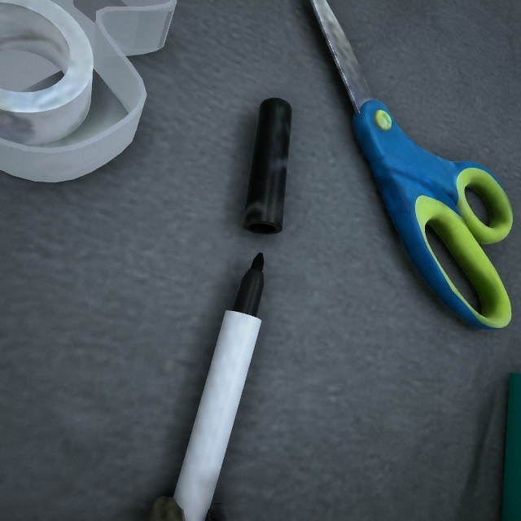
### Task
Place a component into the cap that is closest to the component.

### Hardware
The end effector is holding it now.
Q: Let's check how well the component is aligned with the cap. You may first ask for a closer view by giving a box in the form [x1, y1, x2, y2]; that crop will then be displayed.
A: [160, 200, 330, 370]
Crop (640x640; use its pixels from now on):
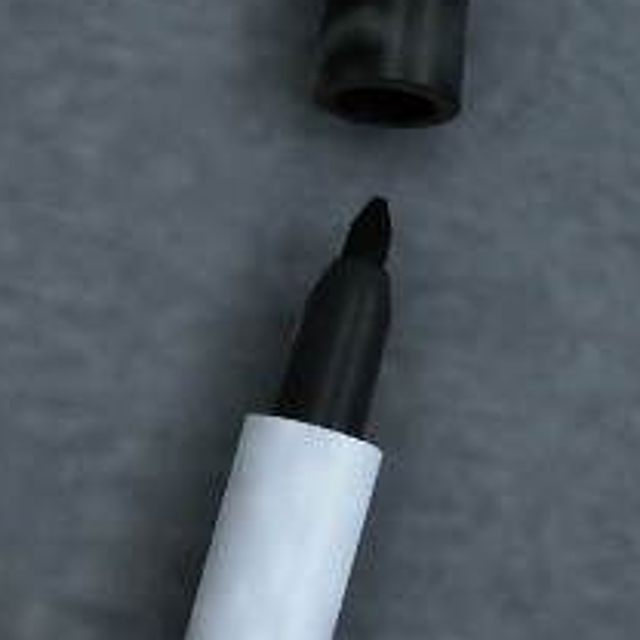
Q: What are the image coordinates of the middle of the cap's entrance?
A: [385, 105]
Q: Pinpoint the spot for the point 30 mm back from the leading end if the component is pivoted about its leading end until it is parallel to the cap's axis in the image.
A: [345, 525]
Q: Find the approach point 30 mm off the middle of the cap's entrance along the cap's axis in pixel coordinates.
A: [351, 416]
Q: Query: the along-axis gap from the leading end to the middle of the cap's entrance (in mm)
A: 9.7 mm
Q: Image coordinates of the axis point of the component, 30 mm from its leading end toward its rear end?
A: [292, 514]
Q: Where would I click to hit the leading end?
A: [380, 199]
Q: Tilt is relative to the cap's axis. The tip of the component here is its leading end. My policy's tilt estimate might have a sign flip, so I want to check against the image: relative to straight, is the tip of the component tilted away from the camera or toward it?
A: The tip is tilted away from the camera.
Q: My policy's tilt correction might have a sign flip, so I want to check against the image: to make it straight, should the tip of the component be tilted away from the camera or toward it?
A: The tip should be tilted toward the camera.
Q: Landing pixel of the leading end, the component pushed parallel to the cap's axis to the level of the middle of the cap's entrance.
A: [390, 100]
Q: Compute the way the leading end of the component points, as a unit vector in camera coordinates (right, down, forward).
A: [0.25, -0.92, 0.28]
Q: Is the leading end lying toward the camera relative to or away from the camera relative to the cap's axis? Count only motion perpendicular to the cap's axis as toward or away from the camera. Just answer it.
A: Toward
